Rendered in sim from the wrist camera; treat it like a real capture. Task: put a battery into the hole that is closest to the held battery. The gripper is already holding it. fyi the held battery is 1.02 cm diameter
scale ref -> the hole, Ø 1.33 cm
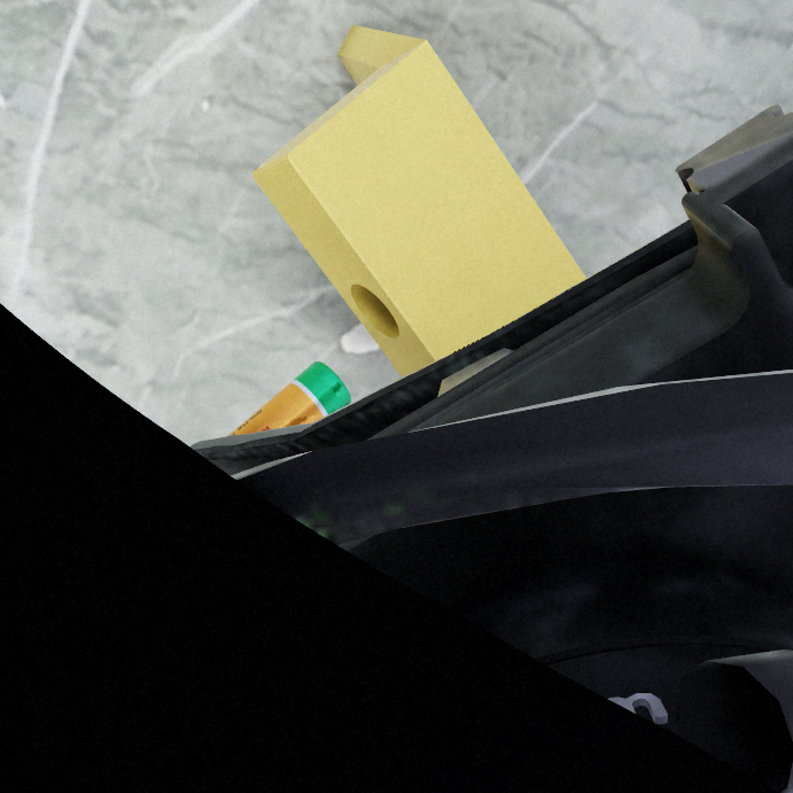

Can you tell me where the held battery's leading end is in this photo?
(338, 377)
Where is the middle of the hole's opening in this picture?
(374, 311)
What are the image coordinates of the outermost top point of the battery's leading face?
(320, 356)
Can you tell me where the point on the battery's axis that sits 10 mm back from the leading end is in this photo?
(297, 412)
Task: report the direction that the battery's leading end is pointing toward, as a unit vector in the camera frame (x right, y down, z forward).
[0.74, -0.64, 0.20]
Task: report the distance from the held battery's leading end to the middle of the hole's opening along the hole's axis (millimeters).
16.3 mm
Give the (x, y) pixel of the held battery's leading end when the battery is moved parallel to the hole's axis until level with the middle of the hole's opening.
(402, 320)
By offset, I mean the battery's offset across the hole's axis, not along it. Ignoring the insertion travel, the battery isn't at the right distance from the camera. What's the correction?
Move it farther from the camera.
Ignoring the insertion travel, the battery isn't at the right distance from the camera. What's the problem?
It's too close to the camera.
